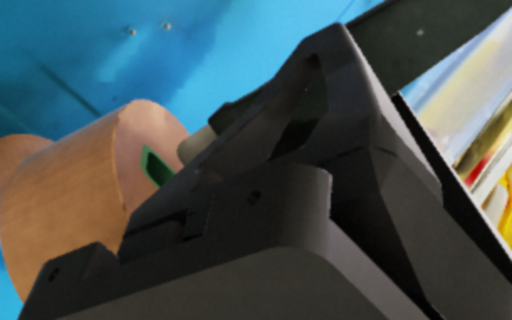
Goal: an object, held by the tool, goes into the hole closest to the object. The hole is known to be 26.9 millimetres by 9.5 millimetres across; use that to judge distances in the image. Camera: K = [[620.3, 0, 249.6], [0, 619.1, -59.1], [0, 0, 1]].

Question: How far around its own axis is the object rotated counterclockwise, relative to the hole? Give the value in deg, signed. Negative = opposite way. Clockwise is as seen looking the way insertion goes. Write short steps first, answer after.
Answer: Across its leading end, its midline runs from (173, 152) to (207, 197)
Matched to the hole, that would run from (171, 159) to (208, 190)
So it's rolled about 22° clockwise
Answer: -22
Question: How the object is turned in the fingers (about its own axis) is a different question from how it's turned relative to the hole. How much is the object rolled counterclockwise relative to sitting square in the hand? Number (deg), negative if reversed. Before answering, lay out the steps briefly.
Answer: Across its leading end, its midline runs from (173, 152) to (207, 197)
Square in the fingers, that would run from (172, 156) to (208, 192)
So it's rolled about 16° clockwise
Answer: -16
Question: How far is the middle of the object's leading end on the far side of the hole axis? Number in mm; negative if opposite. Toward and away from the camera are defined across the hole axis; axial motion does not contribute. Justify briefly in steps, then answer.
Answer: Leading end at (190, 174), hole at (172, 185)
Gap along the axis ≈ 3.1 mm
Pushed straight in, it lands at (182, 178)
Its miss has a component of 11.6 px away from the camera
Scale that way ≈ 1.51 px/mm
Offset = 11.6 / 1.51 = 7.7 mm
Answer: 7.7
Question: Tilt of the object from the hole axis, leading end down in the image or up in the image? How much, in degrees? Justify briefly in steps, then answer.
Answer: Leading end at (190, 174)
50 mm back along its center line: (317, 93)
If it were straight, that would be at (326, 108)
The difference has a component of 17.7 px up in the image
At about 3.39 px/mm, that's 17.7 / 3.39 = 5.2 mm
Its tail end leans asin(5.2 / 50) = 6° that way, so its leading end points down in the image
Answer: 6° down
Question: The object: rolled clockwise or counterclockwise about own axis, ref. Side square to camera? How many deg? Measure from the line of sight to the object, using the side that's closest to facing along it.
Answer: 17° counterclockwise
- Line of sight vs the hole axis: 62°
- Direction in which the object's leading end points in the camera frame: [-0.80, 0.57, 0.19]
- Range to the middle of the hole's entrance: 20.9 cm
